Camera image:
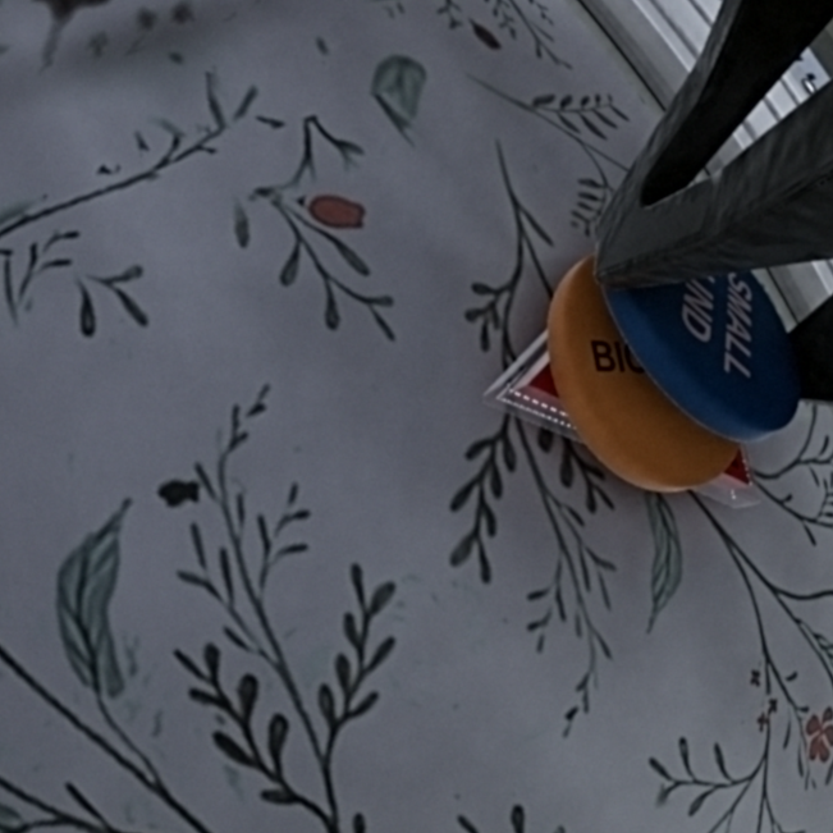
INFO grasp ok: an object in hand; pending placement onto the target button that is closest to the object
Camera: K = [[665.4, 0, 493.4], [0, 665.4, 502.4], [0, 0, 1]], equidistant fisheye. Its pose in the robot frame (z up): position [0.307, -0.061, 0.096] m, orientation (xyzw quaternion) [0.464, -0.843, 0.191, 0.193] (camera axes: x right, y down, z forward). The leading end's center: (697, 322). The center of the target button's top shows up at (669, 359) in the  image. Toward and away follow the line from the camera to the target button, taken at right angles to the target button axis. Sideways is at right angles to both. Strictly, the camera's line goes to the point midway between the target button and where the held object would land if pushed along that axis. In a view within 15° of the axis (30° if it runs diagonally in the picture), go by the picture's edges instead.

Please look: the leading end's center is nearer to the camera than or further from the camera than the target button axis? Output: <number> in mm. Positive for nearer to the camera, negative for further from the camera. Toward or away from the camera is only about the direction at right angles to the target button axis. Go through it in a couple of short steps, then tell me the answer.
Leading end at (697, 322), target button at (669, 359)
Gap along the axis ≈ 7.2 mm
Pushed straight on, it lands at (670, 335)
Its miss has a component of 11.5 px further from the camera
Scale that way ≈ 3.28 px/mm
Offset = 11.5 / 3.28 = 3.5 mm
Answer: -3.5
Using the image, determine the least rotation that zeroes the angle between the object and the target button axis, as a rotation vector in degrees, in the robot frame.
[-9, -9, 0]
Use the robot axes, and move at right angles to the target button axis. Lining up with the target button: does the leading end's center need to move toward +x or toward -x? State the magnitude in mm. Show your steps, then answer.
Move toward the bottom of the picture ≈ 4.1 mm, along [-1.00, 0.09, 0.00]
Move further from the camera ≈ -3.5 mm, along [-0.09, -1.00, 0.00]
x: 4.1 × -1.0 + -3.5 × -0.09 = -3.8 mm
Answer: 3.8 mm -x
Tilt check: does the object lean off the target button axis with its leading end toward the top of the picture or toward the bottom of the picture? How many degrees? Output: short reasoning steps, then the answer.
Leading end at (697, 322)
10 mm back along its center line: (736, 294)
If it were straight, that would be at (737, 304)
The difference has a component of 9.3 px toward the top of the picture
At about 5.69 px/mm, that's 9.3 / 5.69 = 1.6 mm
Its tail end leans asin(1.6 / 10) = 9° that way, so its leading end points toward the bottom of the picture
Answer: 9 degrees down
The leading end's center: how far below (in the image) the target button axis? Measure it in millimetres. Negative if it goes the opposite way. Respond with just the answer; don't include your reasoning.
-4.1
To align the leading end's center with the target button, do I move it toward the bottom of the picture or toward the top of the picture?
Down
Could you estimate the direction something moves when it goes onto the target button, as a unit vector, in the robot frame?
[0.00, 0.00, -1.00]
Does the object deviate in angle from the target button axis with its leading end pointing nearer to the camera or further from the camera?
Nearer
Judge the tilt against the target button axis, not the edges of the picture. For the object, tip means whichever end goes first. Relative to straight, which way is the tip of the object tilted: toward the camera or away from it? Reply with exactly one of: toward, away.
toward
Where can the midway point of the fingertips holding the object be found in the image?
(706, 316)
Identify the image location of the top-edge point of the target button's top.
(612, 242)
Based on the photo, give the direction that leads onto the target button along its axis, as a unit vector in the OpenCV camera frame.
[-0.50, 0.14, 0.85]
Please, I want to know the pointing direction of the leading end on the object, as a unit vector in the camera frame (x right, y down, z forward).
[-0.53, 0.34, 0.78]
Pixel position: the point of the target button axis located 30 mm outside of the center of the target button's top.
(797, 305)
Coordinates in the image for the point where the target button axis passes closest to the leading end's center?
(696, 347)
